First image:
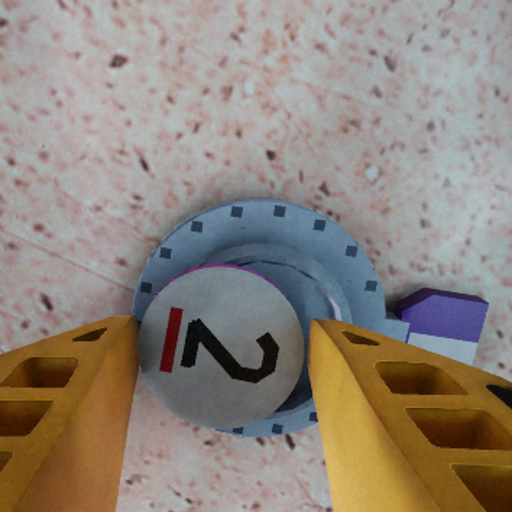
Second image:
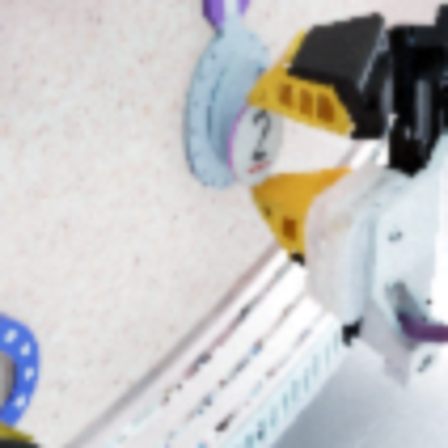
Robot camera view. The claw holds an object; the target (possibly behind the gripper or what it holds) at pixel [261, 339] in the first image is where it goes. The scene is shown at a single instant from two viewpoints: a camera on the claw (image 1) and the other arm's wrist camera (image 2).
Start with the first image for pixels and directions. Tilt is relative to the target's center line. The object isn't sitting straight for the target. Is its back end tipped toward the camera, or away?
Toward

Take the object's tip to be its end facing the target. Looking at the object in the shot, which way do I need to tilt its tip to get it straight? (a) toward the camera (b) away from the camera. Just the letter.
a

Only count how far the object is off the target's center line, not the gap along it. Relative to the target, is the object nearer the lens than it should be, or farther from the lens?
Nearer

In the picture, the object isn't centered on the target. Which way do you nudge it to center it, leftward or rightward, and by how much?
Rightward, 10.4 mm
